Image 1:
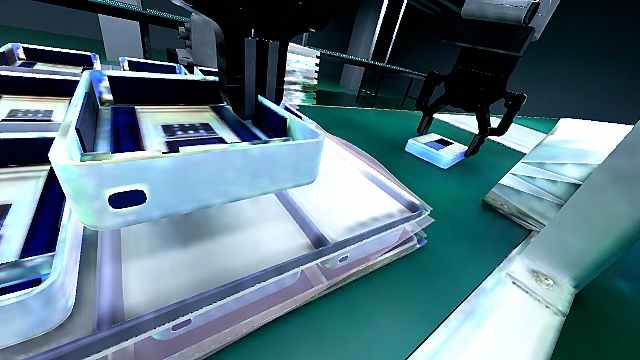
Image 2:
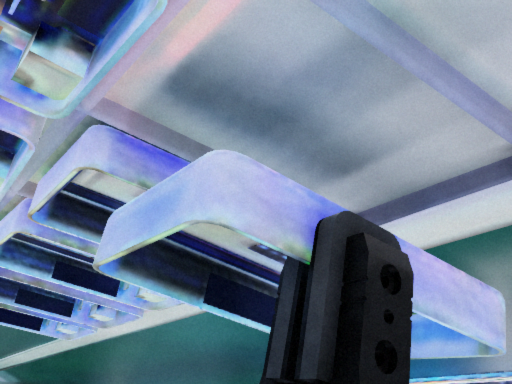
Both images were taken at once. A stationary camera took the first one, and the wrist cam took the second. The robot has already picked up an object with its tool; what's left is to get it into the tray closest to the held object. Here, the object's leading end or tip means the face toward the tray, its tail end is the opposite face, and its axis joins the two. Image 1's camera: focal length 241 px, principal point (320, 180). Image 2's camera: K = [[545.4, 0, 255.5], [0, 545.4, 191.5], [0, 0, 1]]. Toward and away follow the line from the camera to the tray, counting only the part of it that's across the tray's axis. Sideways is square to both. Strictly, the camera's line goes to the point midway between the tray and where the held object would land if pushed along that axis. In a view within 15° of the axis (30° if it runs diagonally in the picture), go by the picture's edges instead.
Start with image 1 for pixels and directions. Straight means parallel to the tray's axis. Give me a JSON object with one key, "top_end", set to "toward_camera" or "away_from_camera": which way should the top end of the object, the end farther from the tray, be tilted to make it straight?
{"top_end": "toward_camera"}
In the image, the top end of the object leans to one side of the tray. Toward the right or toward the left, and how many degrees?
Toward the left, 3.4°
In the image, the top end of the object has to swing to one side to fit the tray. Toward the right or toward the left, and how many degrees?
Toward the right, 3.4°
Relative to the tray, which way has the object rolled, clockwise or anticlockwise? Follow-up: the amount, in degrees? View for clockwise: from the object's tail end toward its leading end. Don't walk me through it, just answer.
anticlockwise, 0.6°
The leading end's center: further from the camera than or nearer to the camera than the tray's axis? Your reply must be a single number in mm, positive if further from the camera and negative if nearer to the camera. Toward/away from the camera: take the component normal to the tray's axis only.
-8.7
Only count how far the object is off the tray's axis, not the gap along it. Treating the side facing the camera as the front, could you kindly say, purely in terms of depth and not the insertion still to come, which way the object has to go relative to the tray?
Toward the back
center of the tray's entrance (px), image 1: (207, 192)
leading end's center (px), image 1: (193, 140)
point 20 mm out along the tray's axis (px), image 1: (206, 160)
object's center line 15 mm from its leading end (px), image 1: (189, 106)
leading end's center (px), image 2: (308, 252)
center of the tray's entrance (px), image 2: (314, 138)
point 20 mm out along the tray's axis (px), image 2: (309, 194)
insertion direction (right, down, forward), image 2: [0.12, -0.88, 0.46]
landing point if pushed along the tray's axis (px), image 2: (315, 156)
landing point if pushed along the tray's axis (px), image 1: (195, 202)
